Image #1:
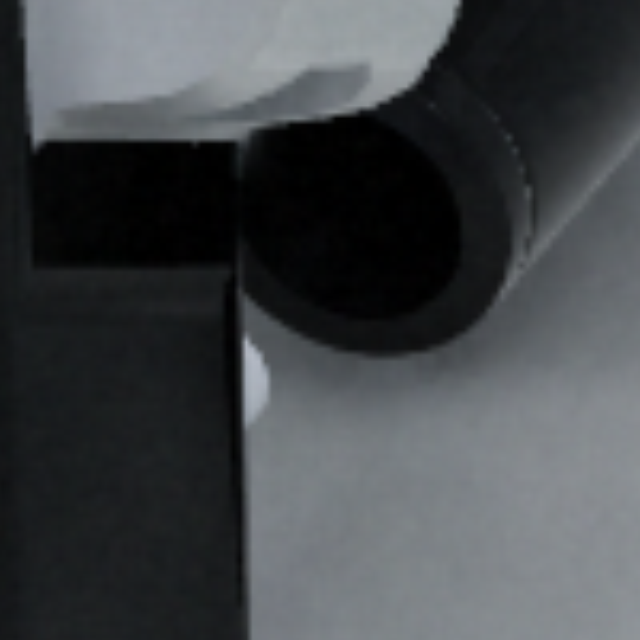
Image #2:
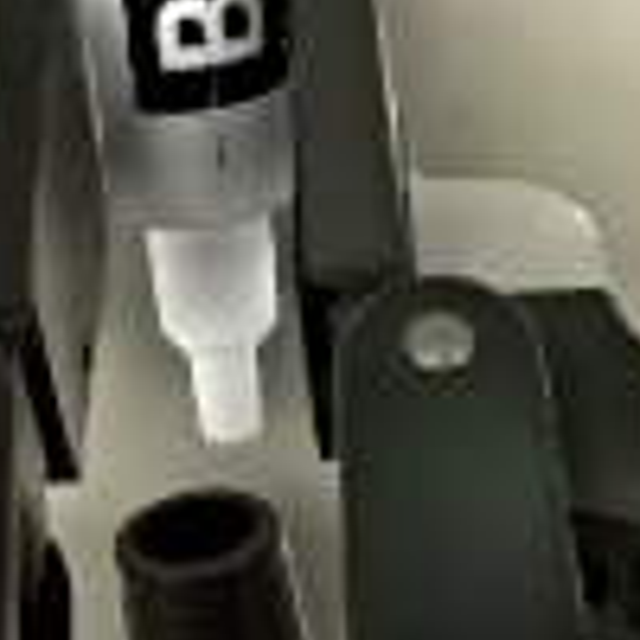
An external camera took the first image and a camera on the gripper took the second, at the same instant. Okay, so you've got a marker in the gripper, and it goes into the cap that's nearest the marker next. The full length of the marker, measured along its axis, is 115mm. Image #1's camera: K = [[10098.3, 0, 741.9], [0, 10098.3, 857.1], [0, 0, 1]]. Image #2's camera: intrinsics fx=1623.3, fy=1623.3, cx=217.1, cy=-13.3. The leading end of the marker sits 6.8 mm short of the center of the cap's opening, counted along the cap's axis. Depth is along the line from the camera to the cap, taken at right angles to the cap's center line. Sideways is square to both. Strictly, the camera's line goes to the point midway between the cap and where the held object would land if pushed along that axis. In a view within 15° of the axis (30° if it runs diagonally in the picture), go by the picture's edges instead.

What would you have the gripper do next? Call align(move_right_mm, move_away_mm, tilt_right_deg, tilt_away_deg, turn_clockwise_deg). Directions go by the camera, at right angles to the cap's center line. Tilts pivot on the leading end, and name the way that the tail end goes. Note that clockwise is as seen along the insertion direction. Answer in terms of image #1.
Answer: align(0.5, -5.6, 6, 1, 0)
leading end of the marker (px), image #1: x=225, y=363
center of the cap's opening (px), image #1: x=347, y=213
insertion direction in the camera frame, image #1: [0.33, -0.55, 0.77]
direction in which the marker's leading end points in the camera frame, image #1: [0.40, -0.48, 0.78]
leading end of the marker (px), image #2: x=232, y=436
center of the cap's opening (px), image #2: x=196, y=530
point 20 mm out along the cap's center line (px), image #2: x=160, y=324
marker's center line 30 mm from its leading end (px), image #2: x=198, y=129
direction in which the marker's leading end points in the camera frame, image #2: [0.10, 0.95, 0.28]
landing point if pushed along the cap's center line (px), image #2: x=243, y=504
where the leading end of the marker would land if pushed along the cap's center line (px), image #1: x=281, y=285
